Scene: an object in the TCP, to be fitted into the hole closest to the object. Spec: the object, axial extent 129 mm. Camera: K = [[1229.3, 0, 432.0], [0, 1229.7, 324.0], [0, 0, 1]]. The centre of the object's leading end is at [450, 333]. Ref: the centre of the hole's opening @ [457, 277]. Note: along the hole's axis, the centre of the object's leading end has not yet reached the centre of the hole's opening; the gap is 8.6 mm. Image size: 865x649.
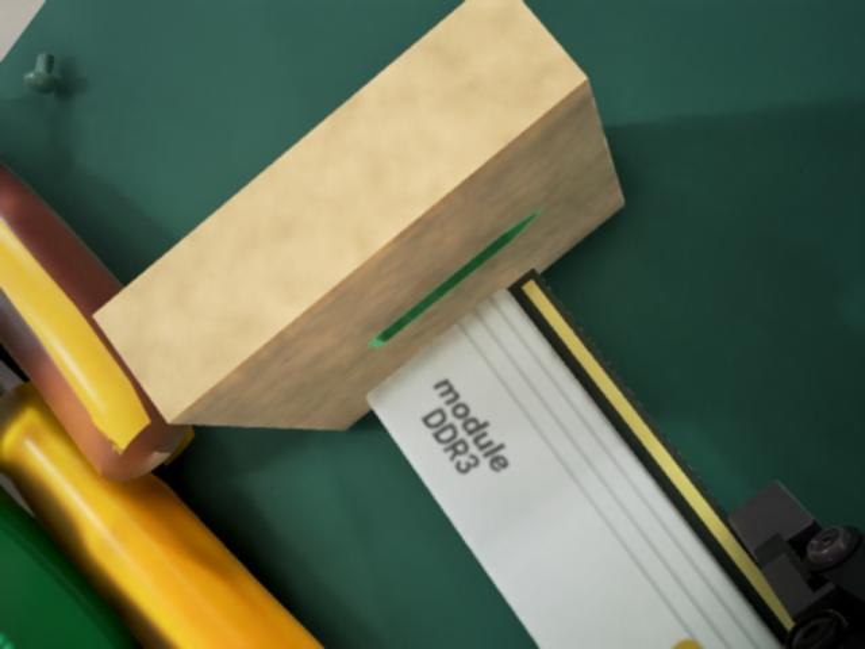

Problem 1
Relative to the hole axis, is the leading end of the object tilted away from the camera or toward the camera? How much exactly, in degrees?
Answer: 7° away

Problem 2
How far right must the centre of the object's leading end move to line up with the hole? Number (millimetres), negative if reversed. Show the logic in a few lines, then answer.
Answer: Leading end at [450, 333], hole at [457, 277]
Gap along the axis ≈ 8.6 mm
Pushed straight in, it lands at [415, 288]
Its miss has a component of 39.8 px left
Scale that way ≈ 6.58 px/mm
Offset = 39.8 / 6.58 = 6.0 mm
Final answer: 6.0

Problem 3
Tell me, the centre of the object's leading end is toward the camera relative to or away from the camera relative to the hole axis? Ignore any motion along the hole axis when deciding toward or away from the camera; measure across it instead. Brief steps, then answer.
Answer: Leading end at [450, 333], hole at [457, 277]
Gap along the axis ≈ 8.6 mm
Pushed straight in, it lands at [415, 288]
Its miss has a component of 17.9 px toward the camera
Scale that way ≈ 1.5 px/mm
Offset = 17.9 / 1.5 = 11.9 mm
Final answer: Toward

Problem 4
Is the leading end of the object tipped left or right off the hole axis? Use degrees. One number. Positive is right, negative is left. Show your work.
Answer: Leading end at [450, 333]
50 mm back along its center line: [663, 621]
If it were straight, that would be at [669, 615]
The difference has a component of 7.1 px left
At about 7.39 px/mm, that's 7.1 / 7.39 = 1.0 mm
Its tail end leans asin(1.0 / 50) = 1° that way, so its leading end points right
Final answer: 1
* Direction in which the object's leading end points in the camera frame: [-0.56, -0.76, 0.32]
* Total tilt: 7°
